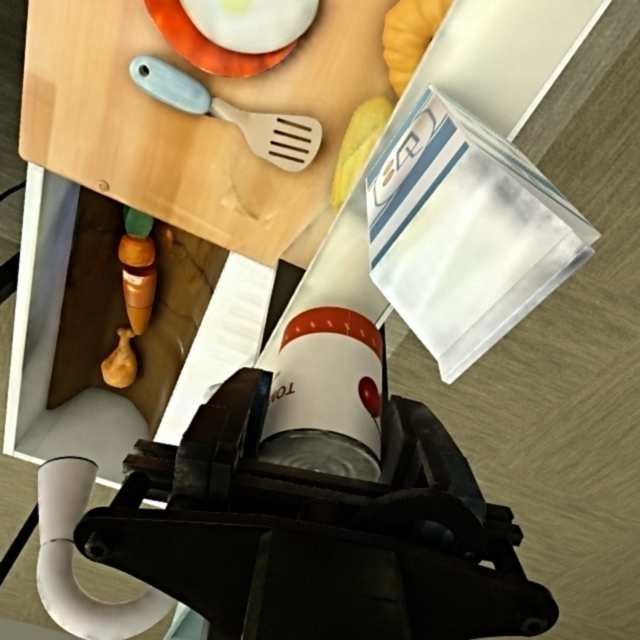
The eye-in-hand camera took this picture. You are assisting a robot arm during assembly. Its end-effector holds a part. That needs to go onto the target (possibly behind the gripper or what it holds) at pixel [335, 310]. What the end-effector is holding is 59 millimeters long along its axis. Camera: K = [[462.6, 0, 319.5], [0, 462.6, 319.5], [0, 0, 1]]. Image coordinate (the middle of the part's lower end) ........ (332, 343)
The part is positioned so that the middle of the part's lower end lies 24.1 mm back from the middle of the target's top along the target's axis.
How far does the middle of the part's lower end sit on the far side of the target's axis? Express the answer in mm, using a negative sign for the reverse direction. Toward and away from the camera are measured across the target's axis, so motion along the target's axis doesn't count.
-0.1
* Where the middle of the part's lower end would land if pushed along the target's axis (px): (334, 310)
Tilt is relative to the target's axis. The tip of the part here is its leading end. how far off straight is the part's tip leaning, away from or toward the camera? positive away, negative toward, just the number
-7°
